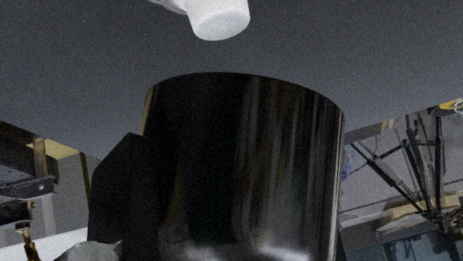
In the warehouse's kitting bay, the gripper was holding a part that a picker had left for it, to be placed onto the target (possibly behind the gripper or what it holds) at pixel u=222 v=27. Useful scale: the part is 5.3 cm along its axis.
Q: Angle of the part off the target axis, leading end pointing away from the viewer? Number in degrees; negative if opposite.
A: 3
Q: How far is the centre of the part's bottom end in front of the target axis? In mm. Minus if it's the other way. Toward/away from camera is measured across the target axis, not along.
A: 0.2
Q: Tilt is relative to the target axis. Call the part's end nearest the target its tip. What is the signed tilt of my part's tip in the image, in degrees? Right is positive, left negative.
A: 20°
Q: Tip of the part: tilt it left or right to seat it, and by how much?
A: Left by 20°
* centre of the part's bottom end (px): [244, 114]
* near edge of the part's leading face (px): [235, 71]
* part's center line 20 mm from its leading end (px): [235, 188]
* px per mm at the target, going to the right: 3.6
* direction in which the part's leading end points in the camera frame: [0.12, -0.94, 0.32]
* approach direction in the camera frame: [-0.23, -0.93, 0.30]
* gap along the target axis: 26.8 mm
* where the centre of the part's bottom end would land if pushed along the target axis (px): [221, 27]
